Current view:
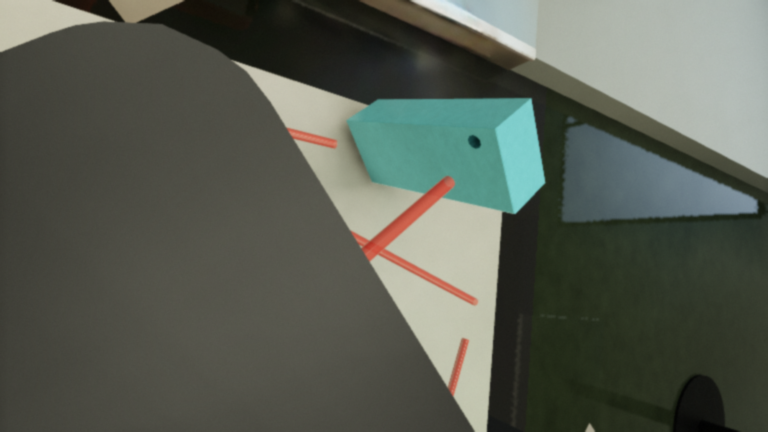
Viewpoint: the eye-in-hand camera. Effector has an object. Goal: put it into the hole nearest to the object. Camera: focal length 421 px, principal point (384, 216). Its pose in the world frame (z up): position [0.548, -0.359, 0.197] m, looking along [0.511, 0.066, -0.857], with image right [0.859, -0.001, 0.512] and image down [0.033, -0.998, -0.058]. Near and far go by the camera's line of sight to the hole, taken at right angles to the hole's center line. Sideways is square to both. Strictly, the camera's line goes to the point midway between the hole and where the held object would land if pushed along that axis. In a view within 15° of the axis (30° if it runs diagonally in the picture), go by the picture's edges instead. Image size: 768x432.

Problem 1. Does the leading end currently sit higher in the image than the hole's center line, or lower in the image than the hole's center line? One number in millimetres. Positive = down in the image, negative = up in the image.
5.9
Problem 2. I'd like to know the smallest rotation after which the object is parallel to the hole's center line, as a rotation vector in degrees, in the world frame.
[3, -4, 2]
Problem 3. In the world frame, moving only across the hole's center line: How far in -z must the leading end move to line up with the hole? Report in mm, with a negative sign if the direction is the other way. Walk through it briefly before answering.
Move down in the image ≈ -5.9 mm, along [0.57, -0.76, 0.31]
Move away from the camera ≈ 3.4 mm, along [0.19, -0.25, -0.95]
z: -5.9 × 0.31 + 3.4 × -0.95 = -5.1 mm
Answer: 5.1
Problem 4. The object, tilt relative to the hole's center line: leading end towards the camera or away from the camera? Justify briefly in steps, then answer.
If it were straight, the object would be seen about 54° from end-on
It's seen about 48° from end-on
Its rear end leans 54 - 48 = 6° towards the camera, so its leading end points away from the camera
Answer: Away
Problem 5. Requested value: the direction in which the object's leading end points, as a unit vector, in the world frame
[0.81, 0.57, -0.09]
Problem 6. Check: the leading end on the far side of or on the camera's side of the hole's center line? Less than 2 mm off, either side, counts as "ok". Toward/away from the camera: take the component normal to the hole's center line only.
Camera's side
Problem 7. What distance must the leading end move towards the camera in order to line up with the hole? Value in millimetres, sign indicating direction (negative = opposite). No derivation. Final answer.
-3.4
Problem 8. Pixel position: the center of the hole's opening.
(474, 142)
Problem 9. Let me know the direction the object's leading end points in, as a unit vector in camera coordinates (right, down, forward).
[0.65, -0.54, 0.53]
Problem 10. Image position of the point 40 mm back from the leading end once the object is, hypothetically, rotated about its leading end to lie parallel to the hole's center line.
(382, 240)
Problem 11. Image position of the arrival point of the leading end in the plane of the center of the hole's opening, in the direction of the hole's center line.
(487, 148)
